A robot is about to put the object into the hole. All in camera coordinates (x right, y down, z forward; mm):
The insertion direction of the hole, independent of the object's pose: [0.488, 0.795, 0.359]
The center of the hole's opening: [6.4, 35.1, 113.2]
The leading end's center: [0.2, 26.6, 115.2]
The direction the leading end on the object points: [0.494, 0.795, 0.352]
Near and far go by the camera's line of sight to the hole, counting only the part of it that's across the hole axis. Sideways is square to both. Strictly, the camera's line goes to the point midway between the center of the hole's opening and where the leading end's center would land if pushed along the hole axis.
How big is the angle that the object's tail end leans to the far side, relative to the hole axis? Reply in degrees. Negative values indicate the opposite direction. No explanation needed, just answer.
0
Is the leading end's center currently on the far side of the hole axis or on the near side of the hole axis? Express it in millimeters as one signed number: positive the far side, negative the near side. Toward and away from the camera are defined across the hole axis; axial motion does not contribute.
6
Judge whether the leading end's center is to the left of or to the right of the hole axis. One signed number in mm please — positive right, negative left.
0
